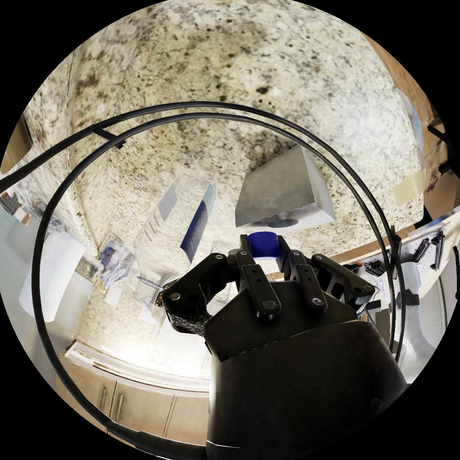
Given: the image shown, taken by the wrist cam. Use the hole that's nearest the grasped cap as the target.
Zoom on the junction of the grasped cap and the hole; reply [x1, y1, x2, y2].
[200, 180, 330, 310]
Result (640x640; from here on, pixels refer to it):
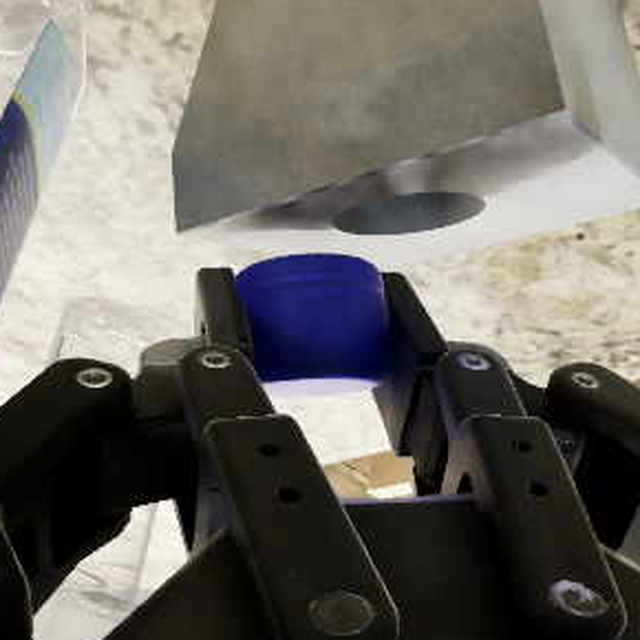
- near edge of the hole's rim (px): (412, 193)
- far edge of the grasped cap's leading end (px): (312, 291)
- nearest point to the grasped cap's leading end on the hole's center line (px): (415, 263)
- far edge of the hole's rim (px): (406, 234)
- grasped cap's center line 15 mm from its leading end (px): (310, 347)
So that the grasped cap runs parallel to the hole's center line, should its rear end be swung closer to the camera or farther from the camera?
farther
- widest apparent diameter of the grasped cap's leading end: 147 px
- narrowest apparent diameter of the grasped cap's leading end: 41 px
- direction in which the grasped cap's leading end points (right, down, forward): [-0.01, -0.95, 0.32]
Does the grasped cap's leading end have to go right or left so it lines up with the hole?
right
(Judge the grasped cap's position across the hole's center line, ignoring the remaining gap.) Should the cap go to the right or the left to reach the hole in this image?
The right
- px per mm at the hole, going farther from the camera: 1.3
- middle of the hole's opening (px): (409, 215)
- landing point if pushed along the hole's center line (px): (301, 225)
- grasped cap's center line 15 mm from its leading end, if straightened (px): (312, 348)
